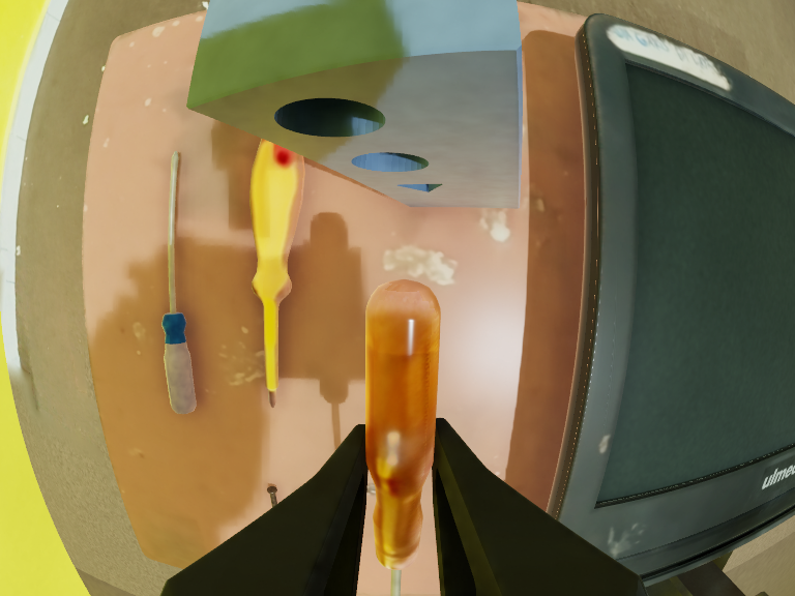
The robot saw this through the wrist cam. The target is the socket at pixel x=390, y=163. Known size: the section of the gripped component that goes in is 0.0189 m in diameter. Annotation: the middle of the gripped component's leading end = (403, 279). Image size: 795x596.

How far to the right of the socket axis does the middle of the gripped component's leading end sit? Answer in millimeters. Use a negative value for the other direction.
4.6
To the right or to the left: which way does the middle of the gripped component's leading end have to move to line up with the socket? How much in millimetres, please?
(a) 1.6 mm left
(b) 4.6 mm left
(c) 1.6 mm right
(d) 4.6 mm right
b
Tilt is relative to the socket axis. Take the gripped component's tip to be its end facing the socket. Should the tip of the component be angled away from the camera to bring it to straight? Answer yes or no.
yes
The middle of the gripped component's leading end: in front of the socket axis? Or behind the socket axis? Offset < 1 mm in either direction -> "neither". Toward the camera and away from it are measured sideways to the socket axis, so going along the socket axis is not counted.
In front
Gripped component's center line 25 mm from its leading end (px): (401, 374)
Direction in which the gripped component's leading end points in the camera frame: [0.02, -0.98, -0.19]
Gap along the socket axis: 32.9 mm
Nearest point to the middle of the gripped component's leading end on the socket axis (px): (386, 276)
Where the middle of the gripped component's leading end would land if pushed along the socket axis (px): (407, 149)
